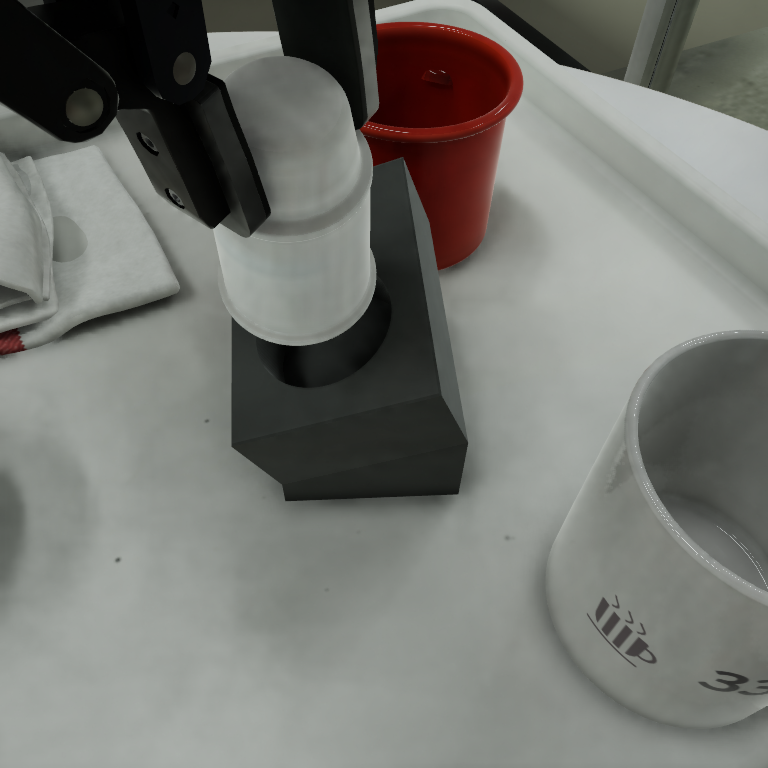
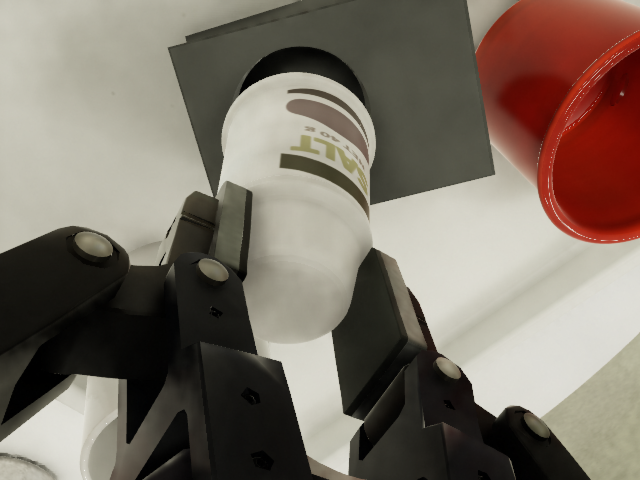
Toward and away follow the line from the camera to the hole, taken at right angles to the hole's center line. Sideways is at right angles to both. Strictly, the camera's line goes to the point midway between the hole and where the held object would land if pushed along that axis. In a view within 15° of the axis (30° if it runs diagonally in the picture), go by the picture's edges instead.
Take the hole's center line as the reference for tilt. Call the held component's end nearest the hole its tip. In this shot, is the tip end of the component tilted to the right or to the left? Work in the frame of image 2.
It's tilted to the right.

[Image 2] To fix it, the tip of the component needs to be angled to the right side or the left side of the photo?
It needs to be angled to the left side.

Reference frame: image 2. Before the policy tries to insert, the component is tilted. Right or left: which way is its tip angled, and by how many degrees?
Right, 2 degrees

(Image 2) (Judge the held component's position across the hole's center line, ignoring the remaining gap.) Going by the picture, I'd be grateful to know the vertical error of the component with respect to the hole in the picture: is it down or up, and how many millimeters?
Down, 3.6 mm

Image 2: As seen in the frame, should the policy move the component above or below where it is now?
Above

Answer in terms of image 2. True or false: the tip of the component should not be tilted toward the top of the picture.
True
